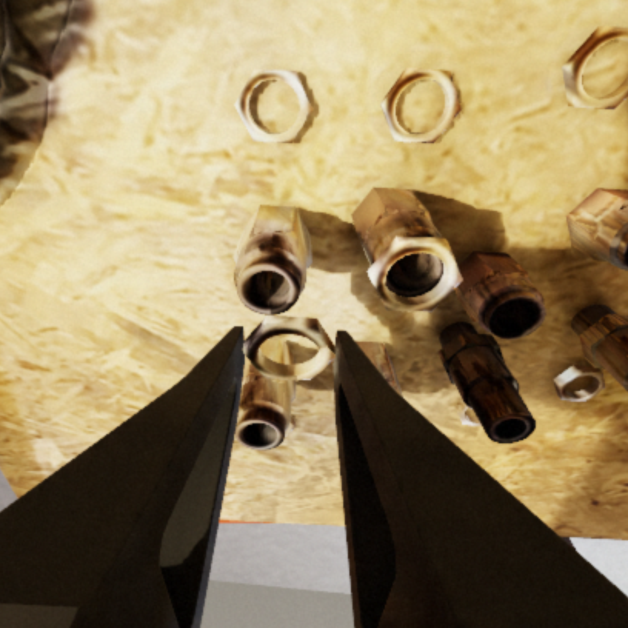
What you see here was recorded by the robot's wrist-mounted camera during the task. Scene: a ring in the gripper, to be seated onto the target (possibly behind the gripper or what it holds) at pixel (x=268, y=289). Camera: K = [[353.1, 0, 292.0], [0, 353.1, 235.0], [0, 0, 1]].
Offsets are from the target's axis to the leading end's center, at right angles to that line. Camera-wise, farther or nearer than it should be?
Farther
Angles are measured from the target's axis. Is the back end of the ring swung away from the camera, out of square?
Yes
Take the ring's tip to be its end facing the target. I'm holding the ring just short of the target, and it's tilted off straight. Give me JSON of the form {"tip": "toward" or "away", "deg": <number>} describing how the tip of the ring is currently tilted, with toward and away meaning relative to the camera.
{"tip": "toward", "deg": 8}
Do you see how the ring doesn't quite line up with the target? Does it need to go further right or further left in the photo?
It needs to go further left.
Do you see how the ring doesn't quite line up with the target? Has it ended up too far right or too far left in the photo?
It's ended up too far right.
